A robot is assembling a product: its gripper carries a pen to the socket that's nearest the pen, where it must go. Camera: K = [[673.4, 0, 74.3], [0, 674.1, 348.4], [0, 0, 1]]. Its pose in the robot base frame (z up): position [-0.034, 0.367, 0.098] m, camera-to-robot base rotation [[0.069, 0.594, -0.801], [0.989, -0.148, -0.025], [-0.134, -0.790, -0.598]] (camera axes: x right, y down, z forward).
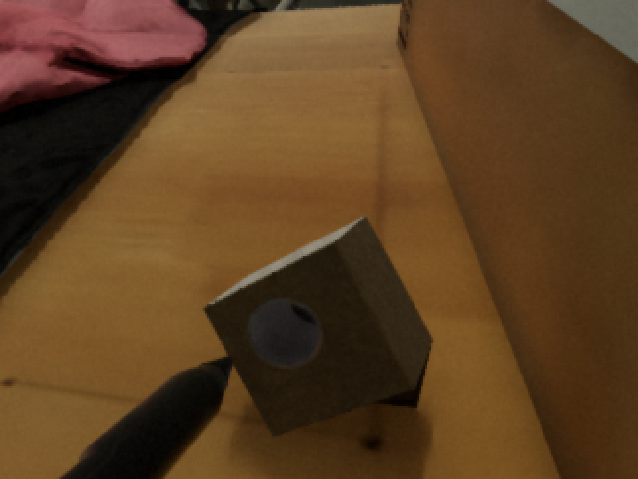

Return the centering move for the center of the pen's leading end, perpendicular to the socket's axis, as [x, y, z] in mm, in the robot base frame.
[2.9, 4.8, 1.3]
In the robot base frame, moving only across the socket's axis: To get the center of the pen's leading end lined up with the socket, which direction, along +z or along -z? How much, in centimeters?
0.1 cm +z
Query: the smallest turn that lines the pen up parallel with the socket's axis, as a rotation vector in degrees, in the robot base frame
[0, -1, -1]
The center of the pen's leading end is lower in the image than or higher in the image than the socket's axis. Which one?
Lower
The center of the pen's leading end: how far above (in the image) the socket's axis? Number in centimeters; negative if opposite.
-0.1
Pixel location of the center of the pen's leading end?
(228, 361)
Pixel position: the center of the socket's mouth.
(284, 333)
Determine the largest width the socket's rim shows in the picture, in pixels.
68
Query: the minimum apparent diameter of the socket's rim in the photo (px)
61
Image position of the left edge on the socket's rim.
(251, 327)
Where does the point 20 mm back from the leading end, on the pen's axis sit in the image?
(188, 400)
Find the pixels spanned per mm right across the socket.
4.8
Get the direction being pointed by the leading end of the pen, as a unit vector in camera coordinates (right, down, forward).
[0.52, -0.32, 0.79]
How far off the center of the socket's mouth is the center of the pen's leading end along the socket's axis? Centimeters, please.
1.8 cm
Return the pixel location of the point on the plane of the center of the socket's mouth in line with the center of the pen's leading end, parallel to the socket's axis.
(257, 333)
